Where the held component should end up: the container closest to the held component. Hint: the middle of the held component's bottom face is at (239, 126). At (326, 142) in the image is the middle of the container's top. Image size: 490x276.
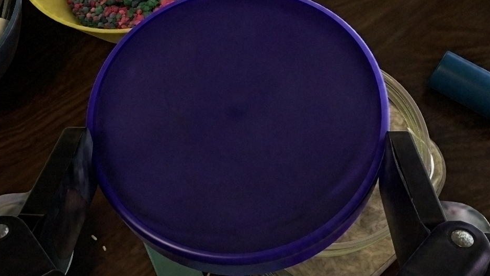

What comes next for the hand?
Shift the held component 33 mm to the right and 19 mm away from the viewer. Then slide it straight on.
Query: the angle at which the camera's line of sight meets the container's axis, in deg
22.1
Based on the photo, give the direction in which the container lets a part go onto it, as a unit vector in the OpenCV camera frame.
[0.05, 0.45, 0.89]
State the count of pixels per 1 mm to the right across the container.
2.4
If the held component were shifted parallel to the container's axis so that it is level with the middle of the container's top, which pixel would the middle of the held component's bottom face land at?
(245, 175)
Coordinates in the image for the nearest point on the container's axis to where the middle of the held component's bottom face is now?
(342, 85)
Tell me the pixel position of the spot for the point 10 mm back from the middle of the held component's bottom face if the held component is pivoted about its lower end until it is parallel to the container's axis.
(238, 113)
